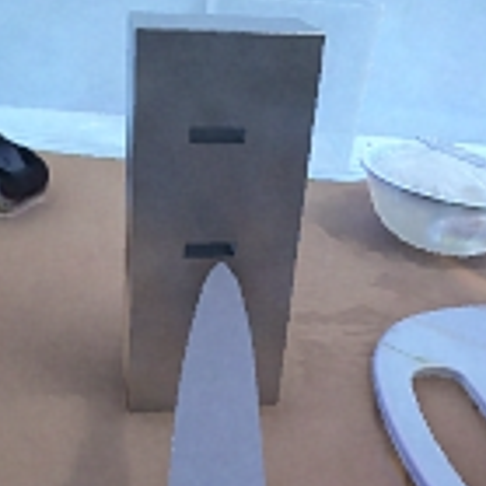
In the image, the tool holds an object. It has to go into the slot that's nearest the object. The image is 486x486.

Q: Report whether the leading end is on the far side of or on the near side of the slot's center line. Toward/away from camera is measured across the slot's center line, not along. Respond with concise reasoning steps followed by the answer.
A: Leading end at (221, 263), slot at (209, 250)
Gap along the axis ≈ 5.1 mm
Pushed straight in, it lands at (218, 256)
Its miss has a component of 9.0 px to the far side
Scale that way ≈ 2.47 px/mm
Offset = 9.0 / 2.47 = 3.6 mm
=> far side

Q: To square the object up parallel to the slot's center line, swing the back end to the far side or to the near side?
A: near side

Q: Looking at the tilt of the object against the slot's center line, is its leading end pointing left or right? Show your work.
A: Leading end at (221, 263)
50 mm back along its center line: (220, 363)
If it were straight, that would be at (254, 347)
The difference has a component of 37.9 px left
At about 3.54 px/mm, that's 37.9 / 3.54 = 10.7 mm
Its back end leans asin(10.7 / 50) = 12° that way, so its leading end points right
=> right

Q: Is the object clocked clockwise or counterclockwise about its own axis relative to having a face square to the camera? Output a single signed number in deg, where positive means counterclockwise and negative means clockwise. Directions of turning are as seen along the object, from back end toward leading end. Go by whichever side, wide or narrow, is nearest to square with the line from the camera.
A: -7
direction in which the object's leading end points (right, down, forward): [0.04, -0.51, 0.86]
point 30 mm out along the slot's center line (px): (226, 294)
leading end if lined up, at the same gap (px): (212, 257)
